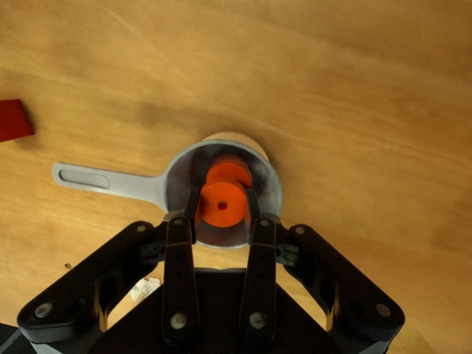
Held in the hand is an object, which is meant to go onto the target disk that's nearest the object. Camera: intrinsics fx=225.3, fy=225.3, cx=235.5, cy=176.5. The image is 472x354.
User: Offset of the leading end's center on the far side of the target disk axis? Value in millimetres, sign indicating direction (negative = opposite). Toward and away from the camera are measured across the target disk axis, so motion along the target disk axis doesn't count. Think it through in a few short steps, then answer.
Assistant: Leading end at (223, 199), target disk at (228, 184)
Gap along the axis ≈ 15.0 mm
Pushed straight on, it lands at (225, 190)
Its miss has a component of 7.1 px further from the camera
Scale that way ≈ 1.11 px/mm
Offset = 7.1 / 1.11 = 6.4 mm
Answer: 6.4
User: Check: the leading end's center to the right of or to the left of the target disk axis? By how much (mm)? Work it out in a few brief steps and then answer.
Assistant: Leading end at (223, 199), target disk at (228, 184)
Gap along the axis ≈ 15.0 mm
Pushed straight on, it lands at (225, 190)
Its miss has a component of 1.2 px to the left
Scale that way ≈ 1.23 px/mm
Offset = 1.2 / 1.23 = 1.0 mm
Answer: 1.0 mm left
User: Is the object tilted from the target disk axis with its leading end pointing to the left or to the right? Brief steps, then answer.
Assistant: Leading end at (223, 199)
10 mm back along its center line: (223, 206)
If it were straight, that would be at (221, 206)
The difference has a component of 1.5 px to the right
At about 1.4 px/mm, that's 1.5 / 1.4 = 1.1 mm
Its back end leans asin(1.1 / 10) = 6° that way, so its leading end points to the left
Answer: Left
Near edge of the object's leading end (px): (229, 177)
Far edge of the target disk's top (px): (223, 203)
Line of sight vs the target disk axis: 25°
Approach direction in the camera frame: [0.08, -0.38, 0.92]
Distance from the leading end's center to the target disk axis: 6.4 mm
